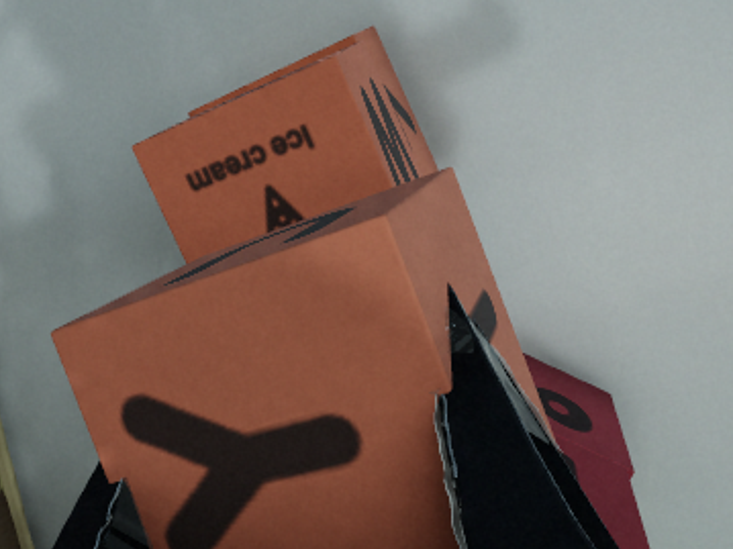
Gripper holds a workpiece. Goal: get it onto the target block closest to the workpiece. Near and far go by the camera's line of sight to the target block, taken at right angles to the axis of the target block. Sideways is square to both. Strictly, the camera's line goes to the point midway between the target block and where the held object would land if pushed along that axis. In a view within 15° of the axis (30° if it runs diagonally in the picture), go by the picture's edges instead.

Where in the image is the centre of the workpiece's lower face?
(370, 345)
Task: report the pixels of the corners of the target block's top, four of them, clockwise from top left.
(128, 145), (335, 53), (430, 271), (224, 347)
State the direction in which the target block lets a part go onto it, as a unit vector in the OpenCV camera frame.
[0.19, -0.24, 0.95]
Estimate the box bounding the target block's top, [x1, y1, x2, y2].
[128, 53, 430, 347]
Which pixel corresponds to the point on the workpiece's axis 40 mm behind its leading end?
(298, 432)
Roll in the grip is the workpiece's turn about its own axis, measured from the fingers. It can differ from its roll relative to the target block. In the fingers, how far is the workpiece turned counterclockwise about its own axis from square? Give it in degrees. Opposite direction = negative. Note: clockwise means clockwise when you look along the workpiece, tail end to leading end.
0
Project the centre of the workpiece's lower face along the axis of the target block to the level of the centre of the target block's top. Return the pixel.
(390, 278)
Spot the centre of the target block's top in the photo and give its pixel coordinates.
(277, 208)
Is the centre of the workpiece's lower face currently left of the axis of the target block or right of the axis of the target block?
Right
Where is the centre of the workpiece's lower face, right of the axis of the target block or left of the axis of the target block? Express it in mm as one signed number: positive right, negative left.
28.4
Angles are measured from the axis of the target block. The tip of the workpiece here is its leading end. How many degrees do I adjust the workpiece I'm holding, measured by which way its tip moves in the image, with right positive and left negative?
-9°
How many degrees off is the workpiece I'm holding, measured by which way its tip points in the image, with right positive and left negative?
9°
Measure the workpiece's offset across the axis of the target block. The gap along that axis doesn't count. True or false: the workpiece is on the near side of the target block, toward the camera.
False
